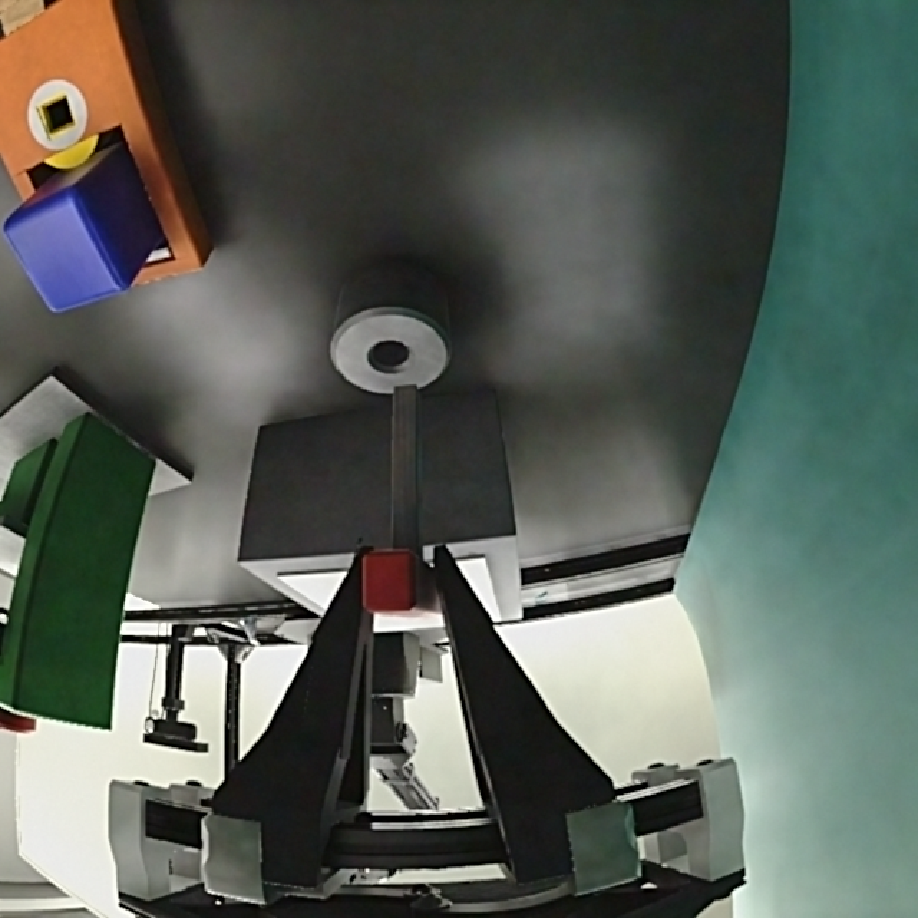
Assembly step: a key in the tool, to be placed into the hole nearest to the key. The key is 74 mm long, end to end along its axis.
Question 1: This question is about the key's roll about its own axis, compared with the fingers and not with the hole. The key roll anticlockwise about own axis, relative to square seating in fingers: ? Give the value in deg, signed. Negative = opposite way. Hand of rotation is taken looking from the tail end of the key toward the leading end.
+11
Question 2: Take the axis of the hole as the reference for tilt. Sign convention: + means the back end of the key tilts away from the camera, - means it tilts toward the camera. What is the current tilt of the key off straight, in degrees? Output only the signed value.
+11
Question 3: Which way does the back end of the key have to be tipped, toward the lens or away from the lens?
Toward the lens
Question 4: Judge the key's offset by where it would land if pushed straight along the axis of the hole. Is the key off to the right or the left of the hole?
It's off to the right.
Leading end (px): (407, 389)
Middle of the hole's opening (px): (390, 357)
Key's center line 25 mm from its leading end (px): (407, 458)
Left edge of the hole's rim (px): (367, 357)
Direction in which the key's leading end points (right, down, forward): [-0.04, -0.93, 0.36]
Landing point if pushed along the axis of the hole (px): (407, 357)
